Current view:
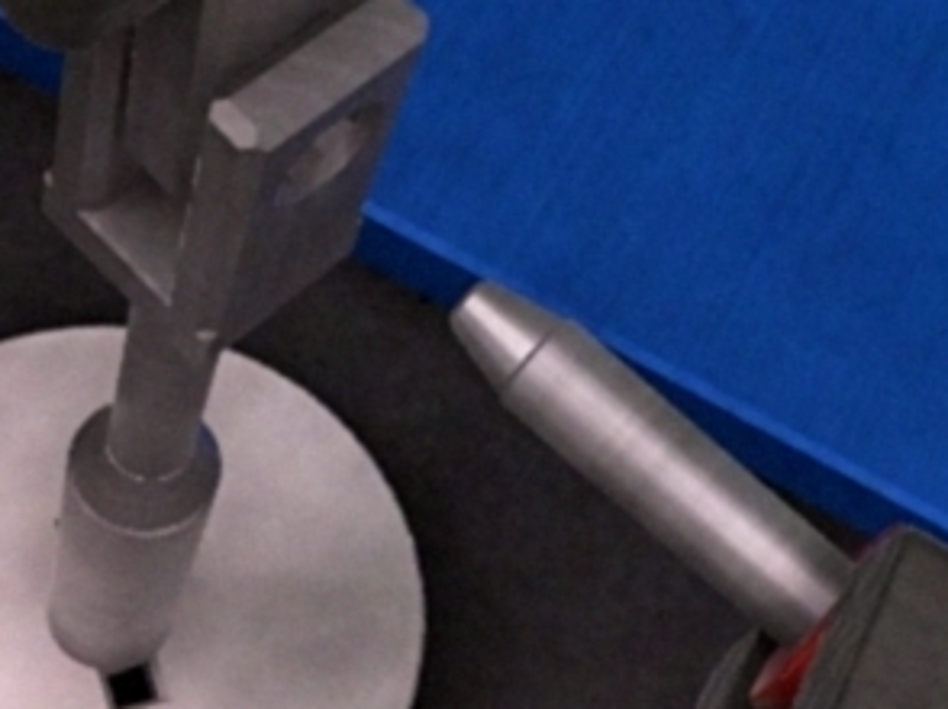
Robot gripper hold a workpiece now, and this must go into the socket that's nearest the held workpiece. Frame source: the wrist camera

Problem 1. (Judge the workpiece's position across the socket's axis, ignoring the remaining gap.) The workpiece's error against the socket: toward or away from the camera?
Toward

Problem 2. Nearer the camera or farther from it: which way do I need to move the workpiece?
Farther from it.

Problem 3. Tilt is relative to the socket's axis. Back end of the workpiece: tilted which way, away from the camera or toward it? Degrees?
Away from the camera, 2.6°

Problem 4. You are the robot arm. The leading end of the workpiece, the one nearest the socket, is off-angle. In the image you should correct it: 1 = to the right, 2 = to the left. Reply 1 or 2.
1

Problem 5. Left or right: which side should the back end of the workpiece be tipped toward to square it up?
Left

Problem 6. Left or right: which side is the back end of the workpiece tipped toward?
Right
